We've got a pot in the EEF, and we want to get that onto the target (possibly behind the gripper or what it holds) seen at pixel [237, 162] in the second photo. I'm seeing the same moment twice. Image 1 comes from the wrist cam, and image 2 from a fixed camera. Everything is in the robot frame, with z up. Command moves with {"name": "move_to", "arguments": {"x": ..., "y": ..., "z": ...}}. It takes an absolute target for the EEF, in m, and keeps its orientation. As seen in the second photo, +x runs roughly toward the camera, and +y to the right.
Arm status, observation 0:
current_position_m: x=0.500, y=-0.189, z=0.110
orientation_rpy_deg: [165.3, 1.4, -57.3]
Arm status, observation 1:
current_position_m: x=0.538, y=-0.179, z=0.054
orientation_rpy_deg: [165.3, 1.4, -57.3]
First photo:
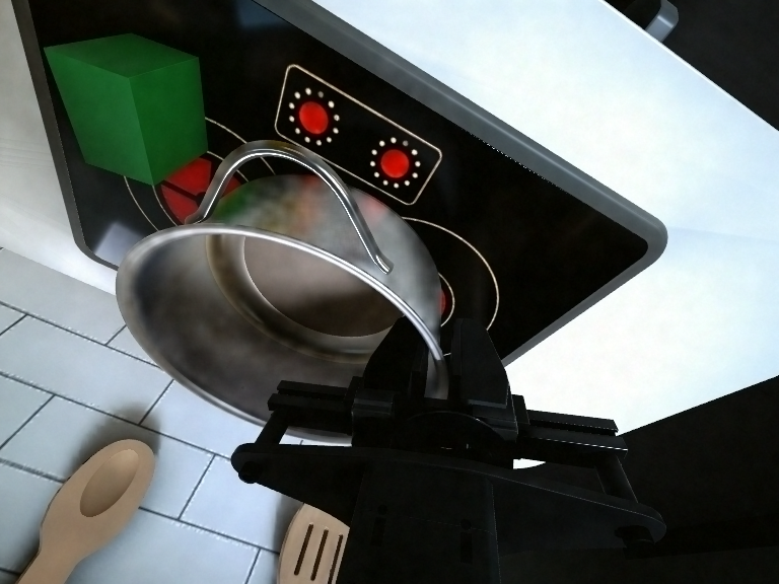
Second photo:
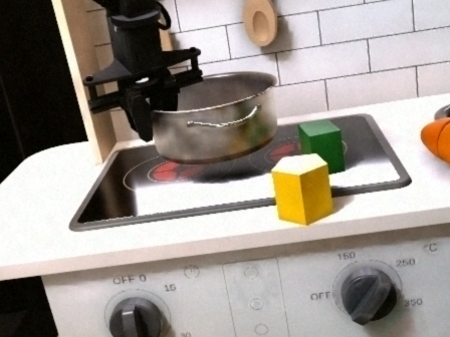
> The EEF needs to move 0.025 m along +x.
{"name": "move_to", "arguments": {"x": 0.563, "y": -0.179, "z": 0.054}}
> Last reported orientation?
[165.3, 1.4, -57.3]
